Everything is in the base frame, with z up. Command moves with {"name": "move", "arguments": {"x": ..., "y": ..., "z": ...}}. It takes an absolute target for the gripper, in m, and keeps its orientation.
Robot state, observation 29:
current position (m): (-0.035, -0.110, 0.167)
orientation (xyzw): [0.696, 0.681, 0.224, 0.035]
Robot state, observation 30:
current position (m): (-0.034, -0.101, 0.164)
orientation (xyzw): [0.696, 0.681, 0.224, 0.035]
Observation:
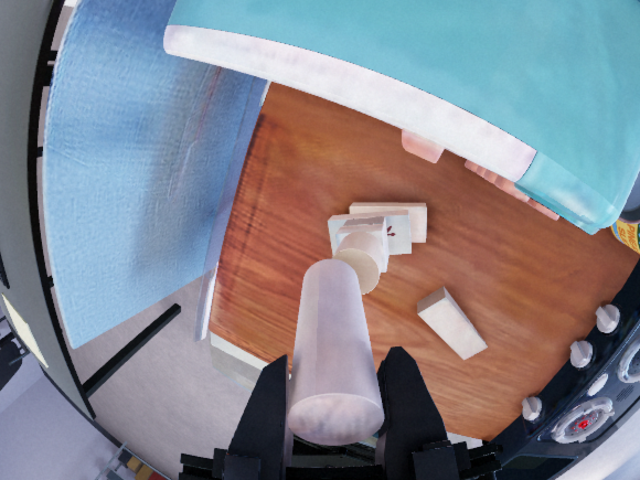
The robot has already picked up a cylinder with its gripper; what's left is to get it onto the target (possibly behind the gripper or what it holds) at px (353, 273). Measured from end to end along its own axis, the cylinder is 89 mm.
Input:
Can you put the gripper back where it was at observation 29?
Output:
{"name": "move", "arguments": {"x": -0.035, "y": -0.110, "z": 0.167}}
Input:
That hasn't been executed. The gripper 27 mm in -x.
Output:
{"name": "move", "arguments": {"x": -0.061, "y": -0.101, "z": 0.164}}
